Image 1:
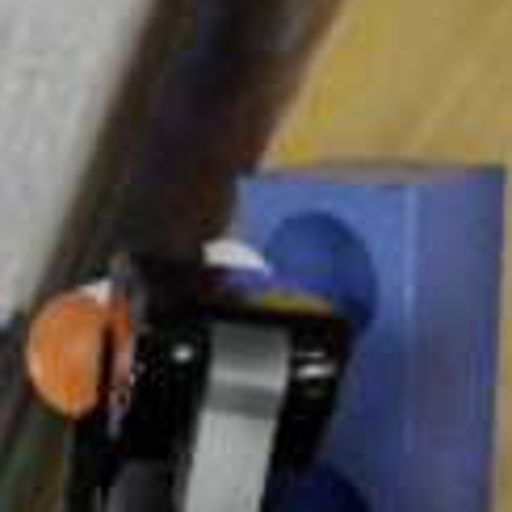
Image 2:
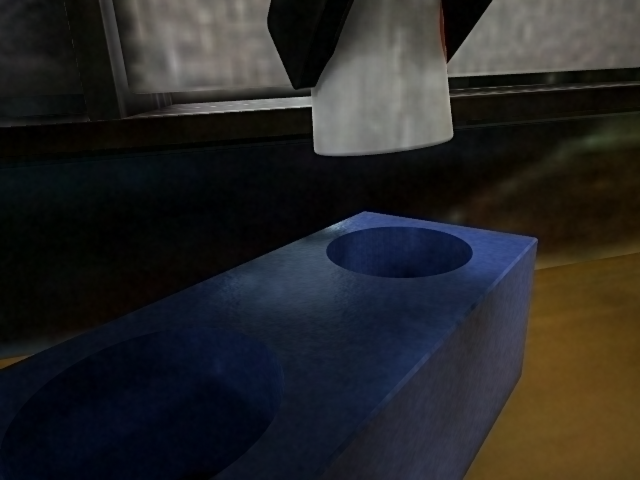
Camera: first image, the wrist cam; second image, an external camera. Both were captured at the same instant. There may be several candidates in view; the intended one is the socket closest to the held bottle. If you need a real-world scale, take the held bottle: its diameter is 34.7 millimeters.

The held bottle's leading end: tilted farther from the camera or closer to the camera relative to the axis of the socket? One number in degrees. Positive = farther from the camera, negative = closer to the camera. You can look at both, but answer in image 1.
-4
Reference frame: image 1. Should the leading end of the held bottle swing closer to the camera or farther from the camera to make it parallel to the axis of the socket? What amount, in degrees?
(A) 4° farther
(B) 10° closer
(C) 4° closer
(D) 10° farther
A
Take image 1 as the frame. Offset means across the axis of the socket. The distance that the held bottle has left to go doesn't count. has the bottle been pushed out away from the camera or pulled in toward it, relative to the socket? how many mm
pushed out away from the camera, 4.1 mm
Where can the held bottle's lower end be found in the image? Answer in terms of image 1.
(237, 306)
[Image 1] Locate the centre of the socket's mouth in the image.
(317, 281)
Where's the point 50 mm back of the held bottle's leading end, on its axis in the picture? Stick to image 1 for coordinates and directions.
(75, 357)
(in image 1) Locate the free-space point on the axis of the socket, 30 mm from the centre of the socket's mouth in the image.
(242, 305)
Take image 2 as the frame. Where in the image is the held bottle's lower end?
(382, 145)
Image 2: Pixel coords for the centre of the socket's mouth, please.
(397, 248)
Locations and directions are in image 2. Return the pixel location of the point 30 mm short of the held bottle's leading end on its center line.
(372, 15)
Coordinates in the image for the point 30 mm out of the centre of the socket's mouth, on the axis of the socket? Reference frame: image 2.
(398, 135)
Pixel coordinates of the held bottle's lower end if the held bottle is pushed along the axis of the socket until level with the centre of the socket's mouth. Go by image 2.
(382, 247)
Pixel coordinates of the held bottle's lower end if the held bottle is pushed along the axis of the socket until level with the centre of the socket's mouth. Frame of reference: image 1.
(305, 284)
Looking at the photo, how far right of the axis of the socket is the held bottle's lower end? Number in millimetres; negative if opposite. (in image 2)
-4.0
